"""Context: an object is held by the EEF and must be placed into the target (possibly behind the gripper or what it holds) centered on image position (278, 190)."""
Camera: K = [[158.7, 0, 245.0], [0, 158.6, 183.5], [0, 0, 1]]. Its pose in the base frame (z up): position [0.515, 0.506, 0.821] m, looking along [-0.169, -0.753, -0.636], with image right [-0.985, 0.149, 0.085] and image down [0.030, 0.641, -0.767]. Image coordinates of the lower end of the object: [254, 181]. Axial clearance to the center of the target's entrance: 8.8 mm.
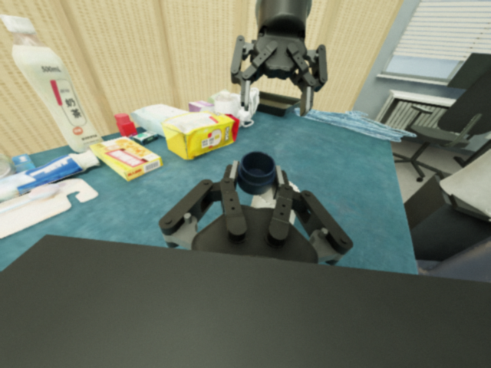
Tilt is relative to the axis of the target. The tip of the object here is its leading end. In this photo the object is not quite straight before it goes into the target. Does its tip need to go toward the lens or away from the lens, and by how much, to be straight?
Toward the lens, 14°

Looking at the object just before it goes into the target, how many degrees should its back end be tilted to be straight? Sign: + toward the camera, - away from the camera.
-14°

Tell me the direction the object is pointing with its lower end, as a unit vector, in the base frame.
[-0.05, -0.25, -0.97]

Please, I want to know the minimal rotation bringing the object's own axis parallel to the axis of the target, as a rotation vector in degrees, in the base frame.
[15, -3, 0]

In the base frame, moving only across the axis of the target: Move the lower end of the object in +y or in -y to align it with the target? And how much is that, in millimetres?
+y, 8.9 mm

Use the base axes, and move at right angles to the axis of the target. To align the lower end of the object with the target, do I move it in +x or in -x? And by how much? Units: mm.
-x, 28.8 mm
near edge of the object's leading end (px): [250, 195]
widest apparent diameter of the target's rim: 44 px
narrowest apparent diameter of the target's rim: 27 px
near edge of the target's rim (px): [276, 205]
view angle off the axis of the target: 50 degrees
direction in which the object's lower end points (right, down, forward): [-0.07, 0.58, 0.81]
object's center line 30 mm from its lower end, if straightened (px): [258, 159]
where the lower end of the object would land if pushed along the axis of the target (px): [253, 186]
